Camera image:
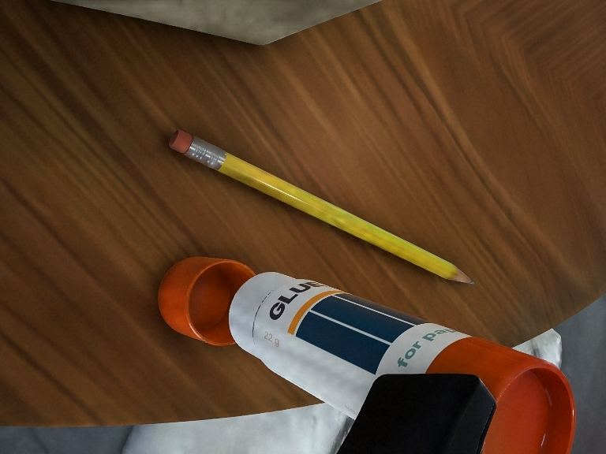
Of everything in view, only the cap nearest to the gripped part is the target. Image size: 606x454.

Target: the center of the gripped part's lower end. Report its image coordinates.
[262, 311]
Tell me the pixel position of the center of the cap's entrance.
[225, 302]
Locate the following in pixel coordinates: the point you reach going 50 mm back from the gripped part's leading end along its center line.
[366, 354]
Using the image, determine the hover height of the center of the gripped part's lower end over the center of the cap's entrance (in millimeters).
19.6 mm
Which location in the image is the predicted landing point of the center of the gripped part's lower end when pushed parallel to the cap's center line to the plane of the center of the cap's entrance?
[230, 304]
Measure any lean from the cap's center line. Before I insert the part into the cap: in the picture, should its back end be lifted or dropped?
Lifted
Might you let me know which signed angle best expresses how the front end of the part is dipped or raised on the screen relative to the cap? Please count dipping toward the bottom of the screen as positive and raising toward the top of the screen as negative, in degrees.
-5.8°
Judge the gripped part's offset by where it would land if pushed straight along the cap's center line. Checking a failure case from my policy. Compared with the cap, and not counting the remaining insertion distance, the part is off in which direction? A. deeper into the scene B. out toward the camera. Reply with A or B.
A
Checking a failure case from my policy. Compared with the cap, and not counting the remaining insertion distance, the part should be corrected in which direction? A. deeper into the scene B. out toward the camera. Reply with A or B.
B
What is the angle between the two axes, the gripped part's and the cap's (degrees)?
5.8°
